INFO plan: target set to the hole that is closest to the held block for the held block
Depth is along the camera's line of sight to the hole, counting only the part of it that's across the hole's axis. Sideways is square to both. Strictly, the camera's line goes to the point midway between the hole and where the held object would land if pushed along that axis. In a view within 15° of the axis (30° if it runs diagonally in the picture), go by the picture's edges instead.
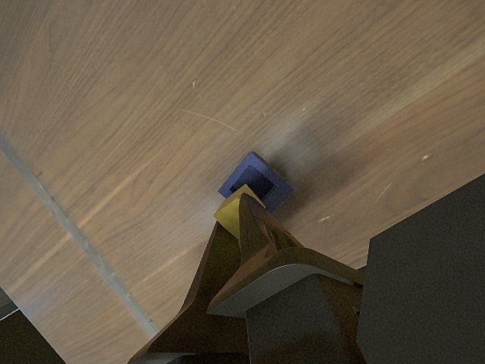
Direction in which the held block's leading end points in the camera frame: [0.23, -0.35, 0.91]
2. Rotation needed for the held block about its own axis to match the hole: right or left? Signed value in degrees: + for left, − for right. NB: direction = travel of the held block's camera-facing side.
10
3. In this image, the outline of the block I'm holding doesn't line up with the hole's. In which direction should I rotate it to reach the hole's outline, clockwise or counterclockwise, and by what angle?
Counterclockwise, 10°.
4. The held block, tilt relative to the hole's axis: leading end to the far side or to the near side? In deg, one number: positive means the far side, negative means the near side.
-10
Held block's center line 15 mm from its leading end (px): [240, 212]
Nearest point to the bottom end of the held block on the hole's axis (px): [251, 189]
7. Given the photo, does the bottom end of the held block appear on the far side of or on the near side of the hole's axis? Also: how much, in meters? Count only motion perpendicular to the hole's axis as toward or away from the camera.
Far side, 0.0134 m
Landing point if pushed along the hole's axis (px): [245, 202]
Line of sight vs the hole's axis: 15°
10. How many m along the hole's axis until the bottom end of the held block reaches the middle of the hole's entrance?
Unclear when looking along the axis: roughly 0.0010 to 0.0150 m. A side view would help.
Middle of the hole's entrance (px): [252, 188]
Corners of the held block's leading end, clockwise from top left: [224, 199], [245, 183], [265, 206], [243, 221]
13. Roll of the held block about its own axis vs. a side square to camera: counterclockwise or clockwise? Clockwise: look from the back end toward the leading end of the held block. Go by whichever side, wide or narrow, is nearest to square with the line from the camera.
Clockwise
